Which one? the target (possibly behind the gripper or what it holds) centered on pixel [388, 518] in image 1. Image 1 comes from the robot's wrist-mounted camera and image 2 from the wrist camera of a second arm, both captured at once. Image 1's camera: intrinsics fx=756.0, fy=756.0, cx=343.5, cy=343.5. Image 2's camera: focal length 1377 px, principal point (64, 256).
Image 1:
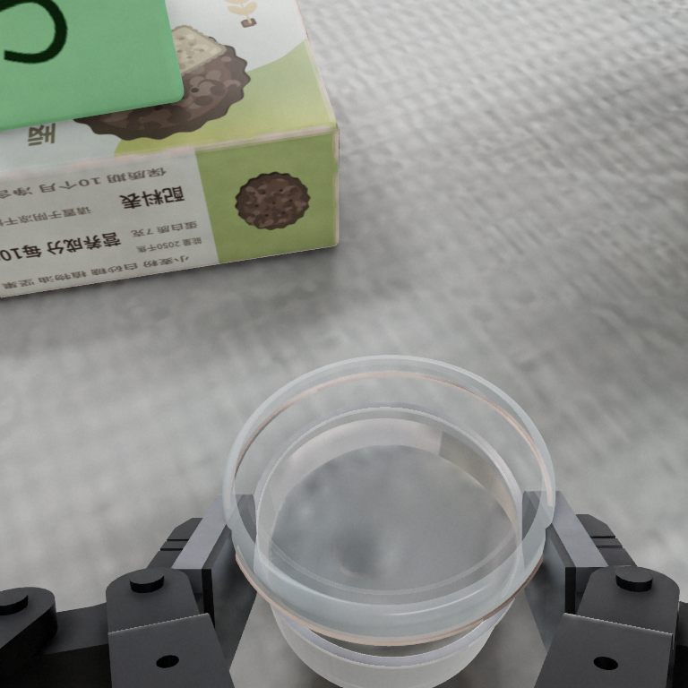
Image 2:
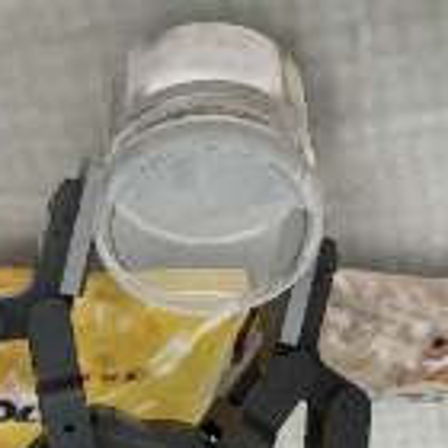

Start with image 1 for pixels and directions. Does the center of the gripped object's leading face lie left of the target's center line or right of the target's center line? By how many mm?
1 mm left

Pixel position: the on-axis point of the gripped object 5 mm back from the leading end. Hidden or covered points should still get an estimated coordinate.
(386, 473)

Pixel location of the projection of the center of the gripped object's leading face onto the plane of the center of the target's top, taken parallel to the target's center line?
(385, 519)

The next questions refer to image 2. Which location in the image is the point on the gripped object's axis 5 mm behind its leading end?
(207, 223)

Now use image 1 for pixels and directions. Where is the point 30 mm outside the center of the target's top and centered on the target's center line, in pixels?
(393, 448)

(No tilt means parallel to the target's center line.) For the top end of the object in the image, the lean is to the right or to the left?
left

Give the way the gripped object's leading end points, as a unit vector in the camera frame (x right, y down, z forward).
[0.07, 0.74, 0.67]

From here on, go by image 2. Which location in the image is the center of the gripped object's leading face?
(206, 212)

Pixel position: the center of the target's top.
(207, 175)

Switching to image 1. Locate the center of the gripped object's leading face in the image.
(387, 489)

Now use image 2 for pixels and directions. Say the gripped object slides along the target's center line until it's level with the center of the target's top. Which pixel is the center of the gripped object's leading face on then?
(205, 175)

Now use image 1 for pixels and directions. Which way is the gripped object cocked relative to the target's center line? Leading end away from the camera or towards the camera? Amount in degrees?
10 degrees towards

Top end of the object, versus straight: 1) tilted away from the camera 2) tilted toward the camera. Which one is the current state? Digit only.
1
